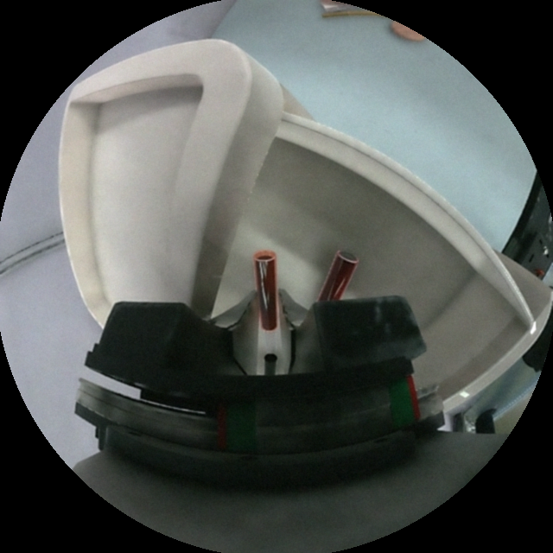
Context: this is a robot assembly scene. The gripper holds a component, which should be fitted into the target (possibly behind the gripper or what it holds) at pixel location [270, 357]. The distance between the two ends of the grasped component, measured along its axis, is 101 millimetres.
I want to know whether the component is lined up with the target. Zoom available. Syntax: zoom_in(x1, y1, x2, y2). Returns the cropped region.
zoom_in(220, 300, 320, 400)
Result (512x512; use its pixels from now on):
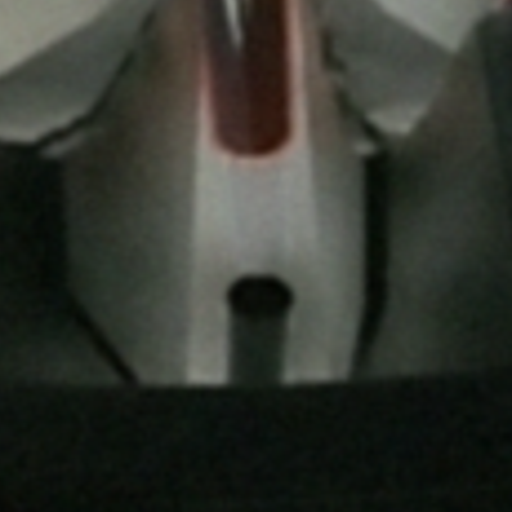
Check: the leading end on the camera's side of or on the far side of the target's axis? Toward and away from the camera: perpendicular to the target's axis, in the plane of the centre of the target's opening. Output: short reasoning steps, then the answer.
Leading end at (262, 255), target at (259, 297)
Gap along the axis ≈ 15.5 mm
Pushed straight in, it lands at (260, 306)
Its miss has a component of 9.2 px towards the camera
Scale that way ≈ 3.78 px/mm
Offset = 9.2 / 3.78 = 2.4 mm
Final answer: Camera's side
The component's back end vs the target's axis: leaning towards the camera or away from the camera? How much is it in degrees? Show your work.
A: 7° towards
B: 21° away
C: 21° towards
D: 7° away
If it were straight, the component would be seen about 42° from end-on
It's seen about 35° from end-on
Its back end leans 42 - 35 = 7° towards the camera, so its leading end points away from the camera
Final answer: A
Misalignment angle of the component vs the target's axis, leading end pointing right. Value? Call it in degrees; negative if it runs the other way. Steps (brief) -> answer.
Leading end at (262, 255)
50 mm back along its center line: (248, 68)
If it were straight, that would be at (273, 40)
The difference has a component of 23.3 px left
At about 6.53 px/mm, that's 23.3 / 6.53 = 3.6 mm
Its back end leans asin(3.6 / 50) = 4° that way, so its leading end points right
Final answer: +4
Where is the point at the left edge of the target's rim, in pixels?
(229, 295)
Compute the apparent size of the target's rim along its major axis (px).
59
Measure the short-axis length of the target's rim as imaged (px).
44
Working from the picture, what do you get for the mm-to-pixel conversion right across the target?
5.1
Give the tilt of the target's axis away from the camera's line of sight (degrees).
40
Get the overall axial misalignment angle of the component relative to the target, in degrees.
9
